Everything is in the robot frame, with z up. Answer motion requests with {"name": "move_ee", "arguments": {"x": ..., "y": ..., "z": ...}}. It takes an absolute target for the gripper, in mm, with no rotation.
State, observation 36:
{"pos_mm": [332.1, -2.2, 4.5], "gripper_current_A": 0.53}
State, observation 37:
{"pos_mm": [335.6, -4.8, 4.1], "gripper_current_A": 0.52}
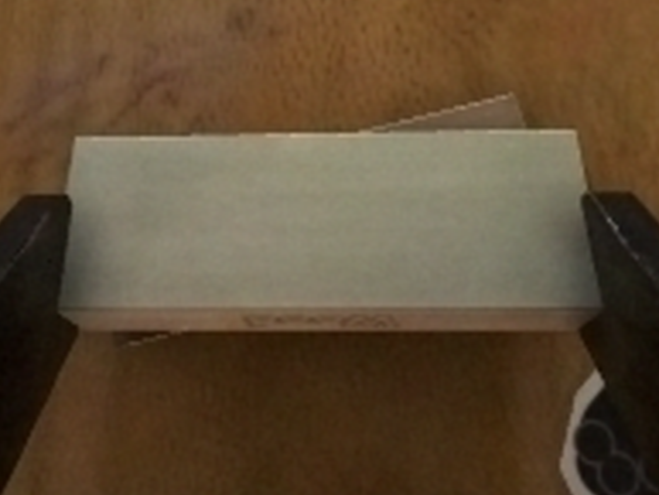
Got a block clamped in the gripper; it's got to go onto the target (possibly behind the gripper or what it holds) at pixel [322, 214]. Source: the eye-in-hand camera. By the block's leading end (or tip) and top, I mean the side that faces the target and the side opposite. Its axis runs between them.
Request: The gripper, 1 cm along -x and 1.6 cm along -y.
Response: {"name": "move_ee", "arguments": {"x": 325.6, "y": -20.8, "z": 4.1}}
